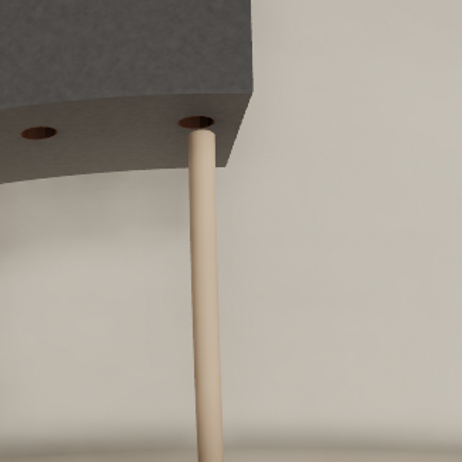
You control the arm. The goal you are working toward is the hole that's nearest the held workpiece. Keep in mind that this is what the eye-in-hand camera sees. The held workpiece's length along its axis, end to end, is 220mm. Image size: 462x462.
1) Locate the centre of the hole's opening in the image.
(196, 122)
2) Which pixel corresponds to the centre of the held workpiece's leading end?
(201, 132)
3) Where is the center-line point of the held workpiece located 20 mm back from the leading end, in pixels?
(203, 248)
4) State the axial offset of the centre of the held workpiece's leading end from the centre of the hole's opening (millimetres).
2.8 mm
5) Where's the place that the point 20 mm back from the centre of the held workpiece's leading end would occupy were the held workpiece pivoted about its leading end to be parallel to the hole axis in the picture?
(204, 247)
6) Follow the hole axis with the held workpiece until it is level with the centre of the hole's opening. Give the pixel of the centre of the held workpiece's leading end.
(201, 117)
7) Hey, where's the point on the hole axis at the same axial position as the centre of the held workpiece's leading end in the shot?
(196, 137)
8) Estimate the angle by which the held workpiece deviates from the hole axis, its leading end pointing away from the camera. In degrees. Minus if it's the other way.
-1
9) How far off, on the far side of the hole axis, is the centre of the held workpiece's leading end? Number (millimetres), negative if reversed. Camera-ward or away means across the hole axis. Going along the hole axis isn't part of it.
-2.1
